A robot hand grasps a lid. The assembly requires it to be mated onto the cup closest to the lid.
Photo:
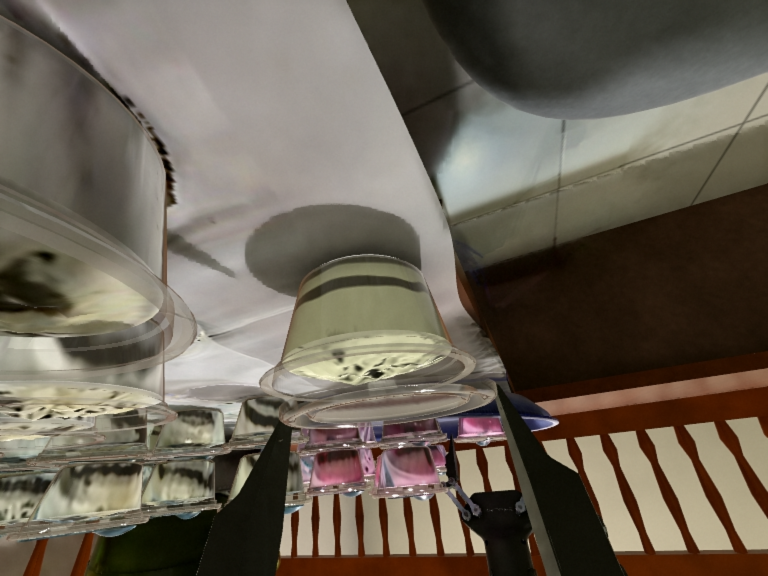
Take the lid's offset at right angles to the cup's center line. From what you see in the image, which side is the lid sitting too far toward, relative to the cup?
The right
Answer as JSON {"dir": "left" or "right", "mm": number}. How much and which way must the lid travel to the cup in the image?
{"dir": "left", "mm": 6}
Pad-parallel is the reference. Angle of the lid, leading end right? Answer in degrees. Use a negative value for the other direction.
0
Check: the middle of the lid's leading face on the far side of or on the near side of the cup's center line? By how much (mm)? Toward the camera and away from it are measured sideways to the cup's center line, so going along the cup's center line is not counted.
6 mm to the far side
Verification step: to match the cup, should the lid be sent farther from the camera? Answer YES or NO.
NO
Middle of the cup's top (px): (370, 382)
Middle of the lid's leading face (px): (388, 401)
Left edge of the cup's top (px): (264, 393)
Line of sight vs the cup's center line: 78°
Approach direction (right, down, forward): [-0.10, -0.88, 0.47]
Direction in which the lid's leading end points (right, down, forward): [-0.10, -0.87, 0.48]
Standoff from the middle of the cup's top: 7 mm
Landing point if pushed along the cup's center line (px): (386, 383)
